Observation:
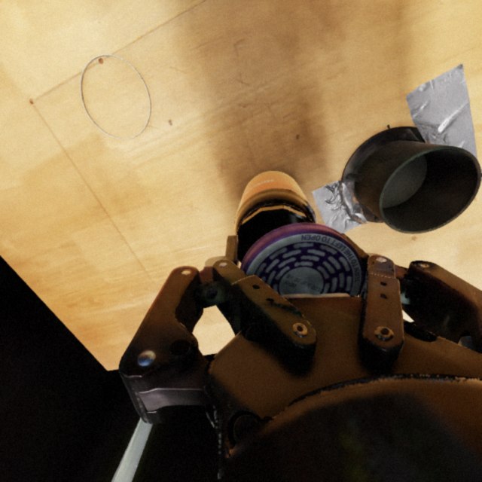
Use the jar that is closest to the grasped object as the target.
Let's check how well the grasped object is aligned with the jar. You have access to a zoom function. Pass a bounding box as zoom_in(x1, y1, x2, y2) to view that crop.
zoom_in(200, 130, 410, 340)
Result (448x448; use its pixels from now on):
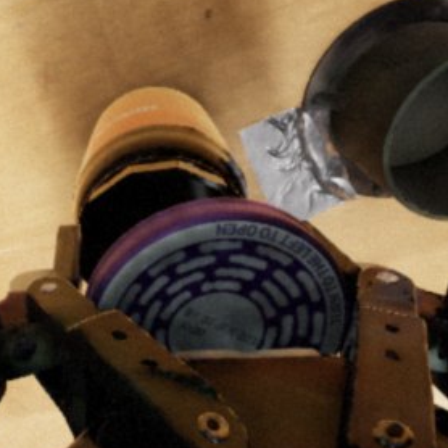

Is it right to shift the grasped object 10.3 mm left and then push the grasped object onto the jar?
Not yet. Tilt the grasped object's rear end 6.8° left, pivoting on its leading end. Then make that move, and guide it straight on.
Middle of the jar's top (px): (162, 251)
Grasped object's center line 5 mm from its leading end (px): (213, 327)
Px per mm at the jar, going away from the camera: 2.6
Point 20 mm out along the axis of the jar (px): (165, 282)
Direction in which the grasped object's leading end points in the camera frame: [-0.01, -0.41, 0.91]
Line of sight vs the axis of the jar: 28.4°
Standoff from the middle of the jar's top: 38.8 mm
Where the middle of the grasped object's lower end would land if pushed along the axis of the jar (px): (193, 247)
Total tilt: 6.8°
